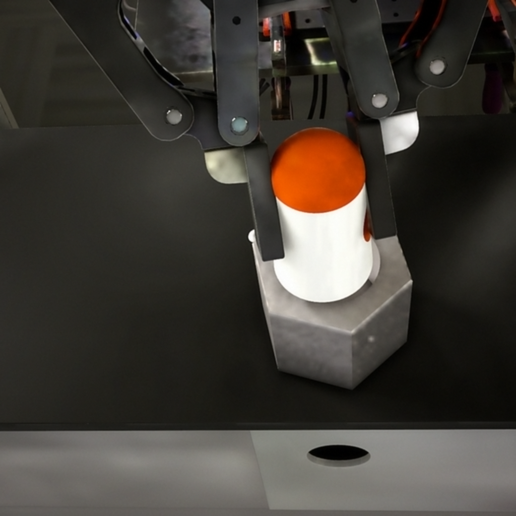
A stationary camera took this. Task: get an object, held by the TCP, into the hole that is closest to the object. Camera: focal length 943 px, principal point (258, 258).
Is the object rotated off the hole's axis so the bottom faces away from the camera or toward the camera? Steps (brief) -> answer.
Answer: If it were straight, the object would be seen about 32° from end-on
It's seen about 36° from end-on
Its rear end leans 36 - 32 = 4° away from the camera, so its bottom points toward the camera
Answer: toward
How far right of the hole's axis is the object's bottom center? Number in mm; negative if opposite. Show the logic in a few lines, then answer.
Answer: Bottom at (323, 262), hole at (330, 260)
Gap along the axis ≈ 8.3 mm
Pushed straight in, it lands at (323, 275)
Its miss has a component of 7.3 px left
Scale that way ≈ 2.86 px/mm
Offset = 7.3 / 2.86 = 2.6 mm
Answer: -2.6
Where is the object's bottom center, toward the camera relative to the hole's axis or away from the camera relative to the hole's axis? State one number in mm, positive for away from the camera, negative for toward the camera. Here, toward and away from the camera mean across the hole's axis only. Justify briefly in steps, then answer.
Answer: Bottom at (323, 262), hole at (330, 260)
Gap along the axis ≈ 8.3 mm
Pushed straight in, it lands at (323, 275)
Its miss has a component of 13.9 px toward the camera
Scale that way ≈ 2.43 px/mm
Offset = 13.9 / 2.43 = 5.7 mm
Answer: -5.7
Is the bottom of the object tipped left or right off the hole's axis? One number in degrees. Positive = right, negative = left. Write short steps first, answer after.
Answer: Bottom at (323, 262)
50 mm back along its center line: (316, 164)
If it were straight, that would be at (318, 173)
The difference has a component of 1.1 px left
At about 3.36 px/mm, that's 1.1 / 3.36 = 0.3 mm
Its rear end leans asin(0.3 / 50) = 0° that way
Answer: 0
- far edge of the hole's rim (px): (328, 220)
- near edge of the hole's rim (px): (332, 303)
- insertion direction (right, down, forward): [0.09, 0.53, 0.84]
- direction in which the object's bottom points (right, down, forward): [0.10, 0.59, 0.80]
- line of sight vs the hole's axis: 32°
